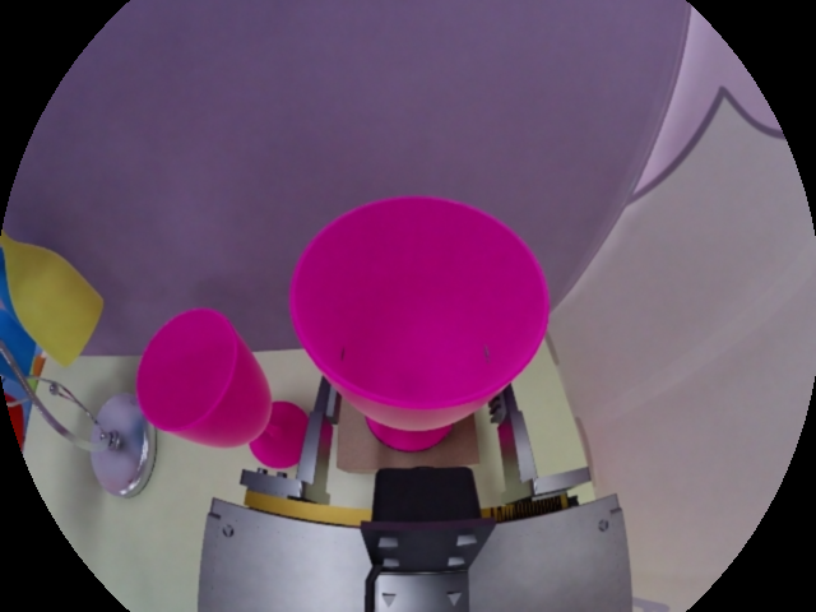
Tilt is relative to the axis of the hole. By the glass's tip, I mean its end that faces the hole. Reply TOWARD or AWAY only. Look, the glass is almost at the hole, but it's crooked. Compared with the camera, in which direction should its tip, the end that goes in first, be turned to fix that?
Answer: TOWARD
